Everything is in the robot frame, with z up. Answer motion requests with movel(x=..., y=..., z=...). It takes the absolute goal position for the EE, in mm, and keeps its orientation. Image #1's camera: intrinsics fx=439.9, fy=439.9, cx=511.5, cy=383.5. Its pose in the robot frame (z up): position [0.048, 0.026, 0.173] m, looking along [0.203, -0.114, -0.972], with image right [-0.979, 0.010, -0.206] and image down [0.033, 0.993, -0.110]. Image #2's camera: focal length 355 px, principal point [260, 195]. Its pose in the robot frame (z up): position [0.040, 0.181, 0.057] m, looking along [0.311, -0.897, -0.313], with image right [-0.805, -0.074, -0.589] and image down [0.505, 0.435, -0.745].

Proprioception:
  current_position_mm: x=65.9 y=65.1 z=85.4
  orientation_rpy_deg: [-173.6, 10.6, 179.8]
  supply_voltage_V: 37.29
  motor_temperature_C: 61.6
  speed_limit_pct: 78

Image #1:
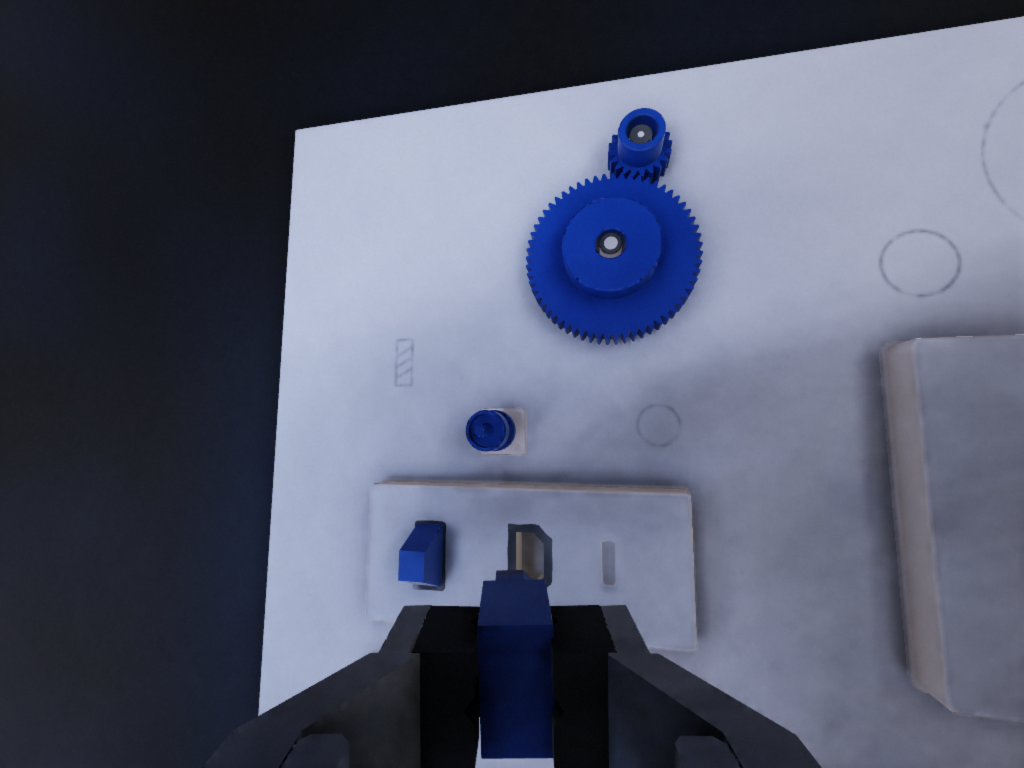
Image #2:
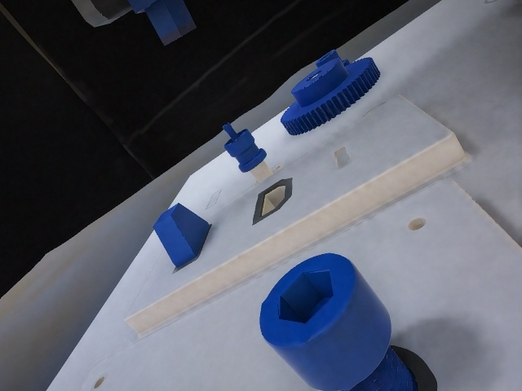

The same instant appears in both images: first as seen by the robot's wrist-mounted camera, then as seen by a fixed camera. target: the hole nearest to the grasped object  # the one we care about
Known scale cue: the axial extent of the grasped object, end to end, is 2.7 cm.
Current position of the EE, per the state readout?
x=65.9 y=65.1 z=85.4
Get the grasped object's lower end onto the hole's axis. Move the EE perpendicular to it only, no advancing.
movel(x=72.8, y=70.9, z=85.4)
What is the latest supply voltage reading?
37.29 V
